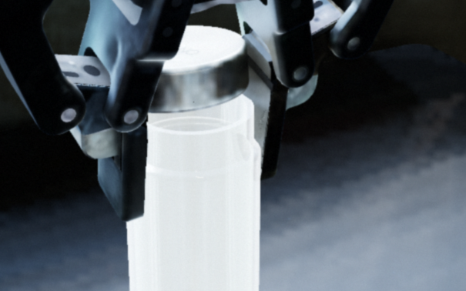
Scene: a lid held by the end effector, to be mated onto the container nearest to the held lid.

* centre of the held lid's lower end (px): (178, 88)
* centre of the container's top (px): (191, 107)
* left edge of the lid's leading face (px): (106, 93)
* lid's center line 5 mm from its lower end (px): (176, 72)
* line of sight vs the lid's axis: 71°
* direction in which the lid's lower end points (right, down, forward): [0.06, 0.92, 0.40]
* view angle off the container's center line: 65°
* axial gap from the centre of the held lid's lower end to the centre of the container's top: 4.2 mm
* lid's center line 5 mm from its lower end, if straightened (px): (177, 73)
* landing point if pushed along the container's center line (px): (178, 100)
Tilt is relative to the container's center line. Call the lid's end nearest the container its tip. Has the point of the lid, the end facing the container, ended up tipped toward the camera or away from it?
Toward the camera
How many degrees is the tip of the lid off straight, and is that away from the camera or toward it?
4°, toward the camera
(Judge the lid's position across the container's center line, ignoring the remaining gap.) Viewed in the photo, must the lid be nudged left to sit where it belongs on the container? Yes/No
No
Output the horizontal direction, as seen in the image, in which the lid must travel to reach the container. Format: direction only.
right
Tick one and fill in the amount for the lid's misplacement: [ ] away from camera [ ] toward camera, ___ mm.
Away from camera, 5.0 mm
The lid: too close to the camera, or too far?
Too far
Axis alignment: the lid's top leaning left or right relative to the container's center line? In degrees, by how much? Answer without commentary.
left, 4°
